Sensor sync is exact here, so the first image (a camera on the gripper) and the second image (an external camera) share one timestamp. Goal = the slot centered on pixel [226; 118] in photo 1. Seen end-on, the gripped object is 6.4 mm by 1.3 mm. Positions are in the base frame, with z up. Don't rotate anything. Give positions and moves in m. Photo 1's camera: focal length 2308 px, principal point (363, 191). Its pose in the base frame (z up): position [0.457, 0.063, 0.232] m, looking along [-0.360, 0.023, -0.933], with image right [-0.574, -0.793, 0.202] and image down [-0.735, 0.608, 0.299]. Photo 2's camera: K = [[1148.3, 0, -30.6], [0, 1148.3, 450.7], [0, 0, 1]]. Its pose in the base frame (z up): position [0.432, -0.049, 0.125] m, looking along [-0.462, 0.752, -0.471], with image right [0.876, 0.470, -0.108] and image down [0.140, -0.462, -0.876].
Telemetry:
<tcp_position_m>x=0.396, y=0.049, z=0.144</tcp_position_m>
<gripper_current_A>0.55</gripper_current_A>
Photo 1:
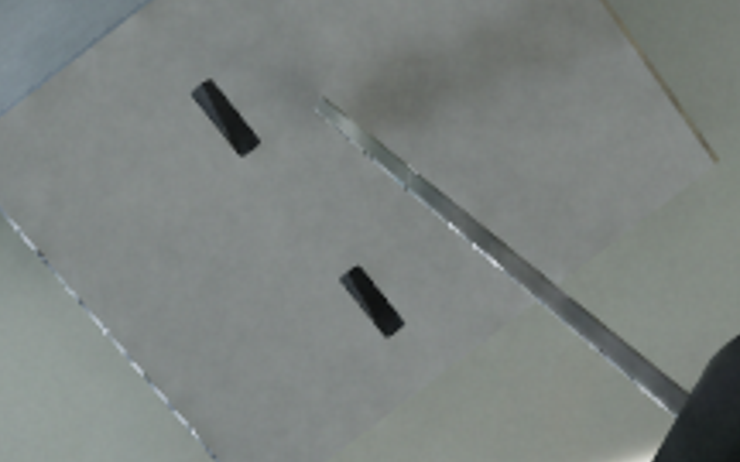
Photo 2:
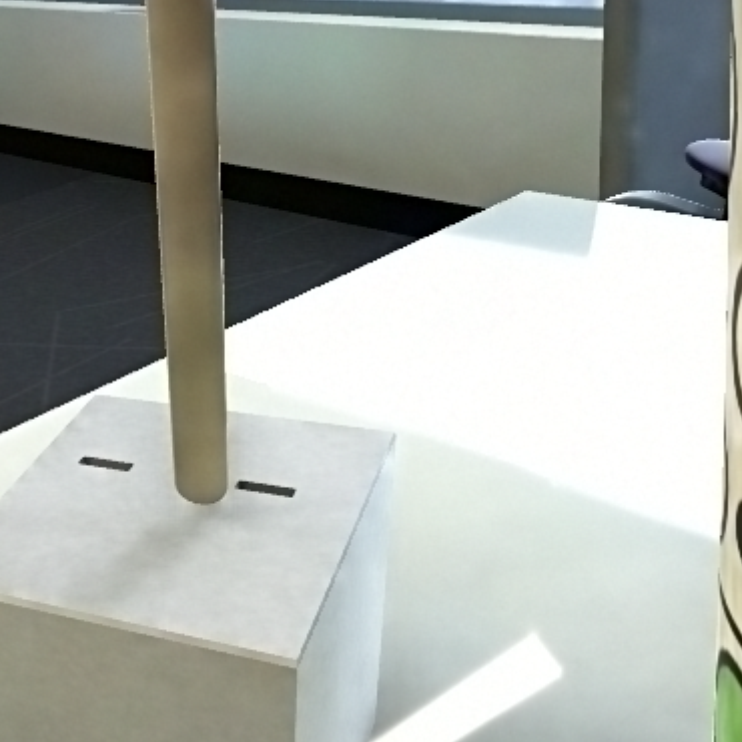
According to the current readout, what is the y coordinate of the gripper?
0.049 m

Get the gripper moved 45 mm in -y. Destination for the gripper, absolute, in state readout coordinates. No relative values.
x=0.396, y=0.004, z=0.144

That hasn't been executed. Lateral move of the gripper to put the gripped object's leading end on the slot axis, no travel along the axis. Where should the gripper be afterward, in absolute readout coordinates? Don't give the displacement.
x=0.402, y=0.056, z=0.144

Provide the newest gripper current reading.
0.55 A
